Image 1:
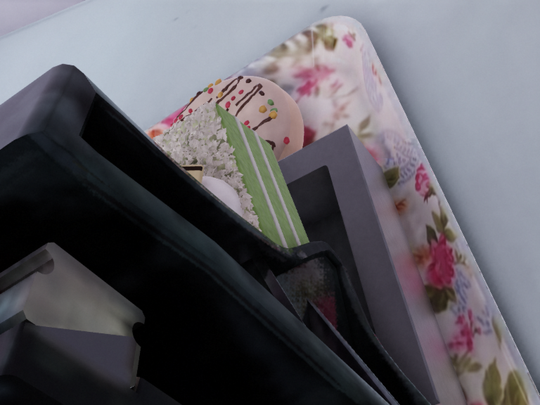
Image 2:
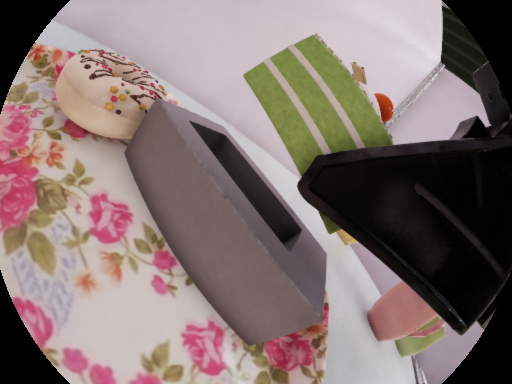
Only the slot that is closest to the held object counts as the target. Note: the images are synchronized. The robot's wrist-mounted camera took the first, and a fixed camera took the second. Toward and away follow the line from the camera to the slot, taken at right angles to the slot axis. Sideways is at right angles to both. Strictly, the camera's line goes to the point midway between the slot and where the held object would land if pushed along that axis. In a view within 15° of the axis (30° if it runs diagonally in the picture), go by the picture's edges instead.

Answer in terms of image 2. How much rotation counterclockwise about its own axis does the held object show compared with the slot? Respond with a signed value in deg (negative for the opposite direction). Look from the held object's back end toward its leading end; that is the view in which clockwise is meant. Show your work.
Across its leading end, its midline runs from (254, 89) to (327, 224)
Matched to the slot, that would run from (256, 90) to (327, 225)
So it's rolled about 3° counterclockwise
Answer: 3
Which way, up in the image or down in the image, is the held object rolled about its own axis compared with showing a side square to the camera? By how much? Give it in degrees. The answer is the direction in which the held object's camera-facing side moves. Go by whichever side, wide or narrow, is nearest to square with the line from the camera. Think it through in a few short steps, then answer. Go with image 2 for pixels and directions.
Across its leading end, its midline runs from (254, 89) to (327, 224)
Square to the camera, that would run from (250, 84) to (326, 220)
So it's rolled about 10° up in the image
Answer: 10° up
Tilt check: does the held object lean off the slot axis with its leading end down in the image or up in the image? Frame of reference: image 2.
up
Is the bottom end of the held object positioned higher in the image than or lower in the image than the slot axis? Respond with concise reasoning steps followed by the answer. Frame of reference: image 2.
Leading end at (291, 151), slot at (249, 178)
Gap along the axis ≈ 21.1 mm
Pushed straight in, it lands at (252, 186)
Its miss has a component of 8.3 px down in the image
Scale that way ≈ 2.4 px/mm
Offset = 8.3 / 2.4 = 3.5 mm
Answer: lower
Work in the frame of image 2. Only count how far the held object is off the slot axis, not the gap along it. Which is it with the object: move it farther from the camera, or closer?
Move it farther from the camera, 4.5 mm.
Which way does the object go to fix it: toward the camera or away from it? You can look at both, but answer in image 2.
Away from the camera, 4.5 mm.
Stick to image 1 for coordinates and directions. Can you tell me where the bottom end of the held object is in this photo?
(264, 251)
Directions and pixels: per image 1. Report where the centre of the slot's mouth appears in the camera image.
(306, 261)
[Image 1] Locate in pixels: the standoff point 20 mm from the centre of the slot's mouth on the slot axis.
(273, 235)
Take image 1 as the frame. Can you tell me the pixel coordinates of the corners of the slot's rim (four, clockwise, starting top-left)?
(252, 202), (326, 163), (376, 338), (282, 375)
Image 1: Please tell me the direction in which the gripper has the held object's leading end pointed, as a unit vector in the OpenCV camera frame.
[0.46, 0.27, 0.84]
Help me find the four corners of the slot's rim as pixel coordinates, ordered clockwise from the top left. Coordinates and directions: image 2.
(188, 120), (225, 134), (302, 230), (290, 253)
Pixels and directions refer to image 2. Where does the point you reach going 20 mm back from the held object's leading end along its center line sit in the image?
(336, 126)
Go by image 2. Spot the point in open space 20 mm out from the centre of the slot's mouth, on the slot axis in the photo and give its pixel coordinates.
(283, 146)
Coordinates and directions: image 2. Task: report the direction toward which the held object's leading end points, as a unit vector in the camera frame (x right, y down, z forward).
[-0.83, 0.44, 0.34]
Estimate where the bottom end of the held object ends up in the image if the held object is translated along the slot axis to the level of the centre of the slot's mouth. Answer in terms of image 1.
(299, 277)
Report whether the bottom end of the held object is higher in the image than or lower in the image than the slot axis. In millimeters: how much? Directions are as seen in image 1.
5.4 mm lower
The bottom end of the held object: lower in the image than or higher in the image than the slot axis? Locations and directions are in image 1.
lower
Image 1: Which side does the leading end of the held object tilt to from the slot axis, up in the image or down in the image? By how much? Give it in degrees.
7° up
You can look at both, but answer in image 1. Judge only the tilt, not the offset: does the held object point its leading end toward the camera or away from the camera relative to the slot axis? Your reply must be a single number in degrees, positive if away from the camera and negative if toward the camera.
12
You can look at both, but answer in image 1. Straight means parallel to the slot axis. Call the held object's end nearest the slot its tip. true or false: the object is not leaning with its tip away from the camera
false
